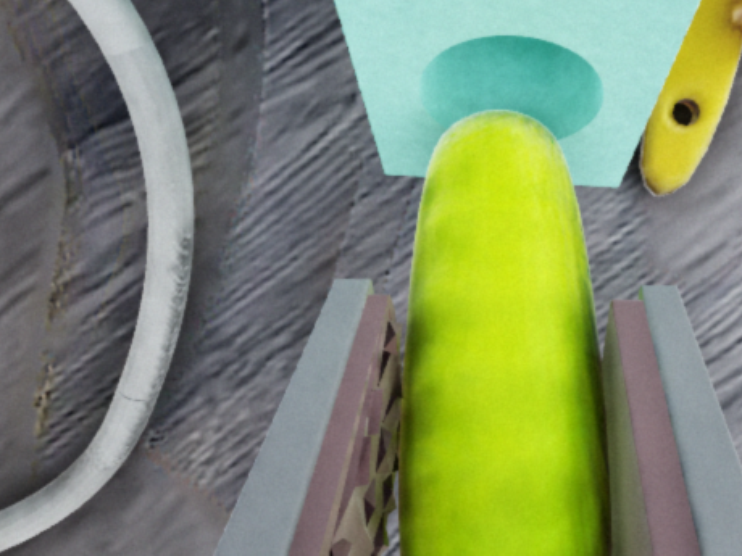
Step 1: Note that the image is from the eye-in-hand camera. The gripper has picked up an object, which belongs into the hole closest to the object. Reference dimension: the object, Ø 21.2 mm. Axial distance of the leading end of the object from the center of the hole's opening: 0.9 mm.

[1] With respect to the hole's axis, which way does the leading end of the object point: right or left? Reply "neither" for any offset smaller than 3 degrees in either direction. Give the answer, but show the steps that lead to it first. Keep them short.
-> Leading end at (497, 129)
30 mm back along its center line: (502, 361)
If it were straight, that would be at (483, 361)
The difference has a component of 19.6 px right
At about 9.23 px/mm, that's 19.6 / 9.23 = 2.1 mm
Its back end leans asin(2.1 / 30) = 4° that way, so its leading end points left
So: Left

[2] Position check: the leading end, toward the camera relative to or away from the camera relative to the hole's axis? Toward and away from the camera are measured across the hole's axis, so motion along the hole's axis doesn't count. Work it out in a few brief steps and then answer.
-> Leading end at (497, 129), hole at (510, 98)
Gap along the axis ≈ 0.9 mm
Pushed straight in, it lands at (497, 124)
Its miss has a component of 26.3 px away from the camera
Scale that way ≈ 4.43 px/mm
Offset = 26.3 / 4.43 = 5.9 mm
So: Away

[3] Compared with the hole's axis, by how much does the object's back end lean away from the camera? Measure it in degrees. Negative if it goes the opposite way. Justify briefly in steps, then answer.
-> If it were straight, the object would be seen about 57° from end-on
It's seen about 57° from end-on
Its back end leans 57 - 57 = 0°
So: 0
